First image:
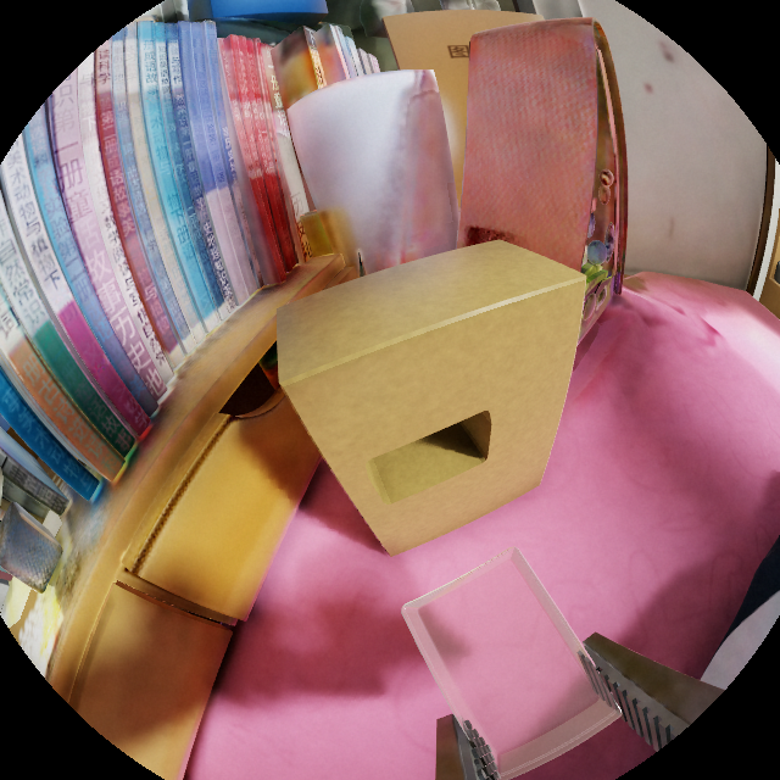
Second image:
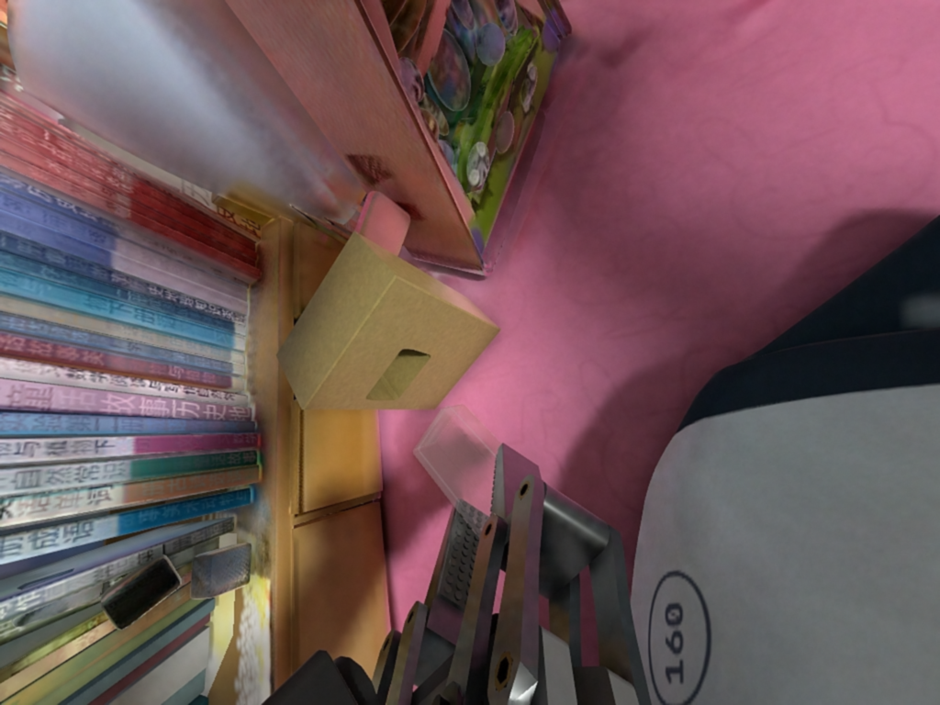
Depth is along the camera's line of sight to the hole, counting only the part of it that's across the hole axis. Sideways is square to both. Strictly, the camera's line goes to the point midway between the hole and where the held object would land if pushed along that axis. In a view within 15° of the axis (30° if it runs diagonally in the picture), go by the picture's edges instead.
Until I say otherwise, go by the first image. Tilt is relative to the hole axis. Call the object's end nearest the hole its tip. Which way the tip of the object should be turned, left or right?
It should be turned to the right.
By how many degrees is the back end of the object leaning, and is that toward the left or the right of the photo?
3°, toward the right.
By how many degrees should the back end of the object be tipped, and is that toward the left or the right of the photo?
3°, toward the left.
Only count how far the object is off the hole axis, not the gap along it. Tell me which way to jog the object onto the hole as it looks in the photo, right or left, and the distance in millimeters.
Right, 9.7 millimeters
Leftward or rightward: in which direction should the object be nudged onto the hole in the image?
Rightward
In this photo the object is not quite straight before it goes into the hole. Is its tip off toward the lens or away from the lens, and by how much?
Toward the lens, 4°
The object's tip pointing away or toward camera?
toward
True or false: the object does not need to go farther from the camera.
True
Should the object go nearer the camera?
Yes
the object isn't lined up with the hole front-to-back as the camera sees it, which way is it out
back, away from the camera
